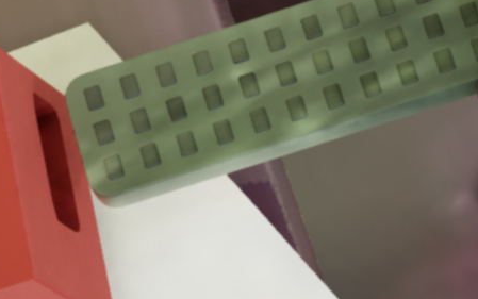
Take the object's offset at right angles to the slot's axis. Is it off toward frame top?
Yes

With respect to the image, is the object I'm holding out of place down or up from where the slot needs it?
up

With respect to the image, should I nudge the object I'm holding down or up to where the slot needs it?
down

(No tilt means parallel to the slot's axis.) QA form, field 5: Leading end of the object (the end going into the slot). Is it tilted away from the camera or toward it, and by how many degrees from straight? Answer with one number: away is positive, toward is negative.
-12.1°

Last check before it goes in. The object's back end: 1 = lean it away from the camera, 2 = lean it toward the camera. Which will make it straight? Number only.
2

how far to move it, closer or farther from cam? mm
farther, 6.1 mm

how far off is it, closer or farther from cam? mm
closer, 6.1 mm

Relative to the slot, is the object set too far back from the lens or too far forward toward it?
Too far forward toward the lens, 6.1 mm.
